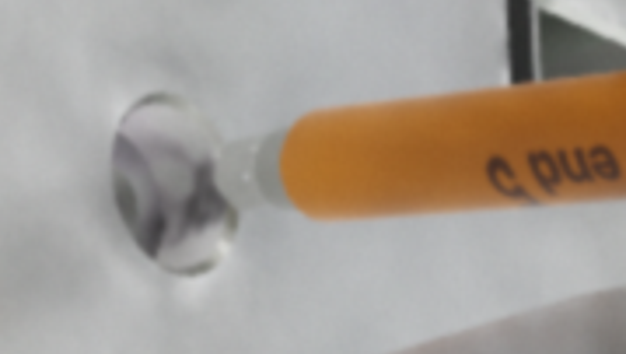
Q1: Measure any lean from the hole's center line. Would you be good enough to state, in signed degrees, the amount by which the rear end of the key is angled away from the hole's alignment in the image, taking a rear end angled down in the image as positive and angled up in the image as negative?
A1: +6°

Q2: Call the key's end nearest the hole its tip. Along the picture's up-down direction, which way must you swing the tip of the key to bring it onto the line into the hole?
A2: Downward

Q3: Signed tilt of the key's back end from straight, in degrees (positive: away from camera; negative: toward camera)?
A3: -21°
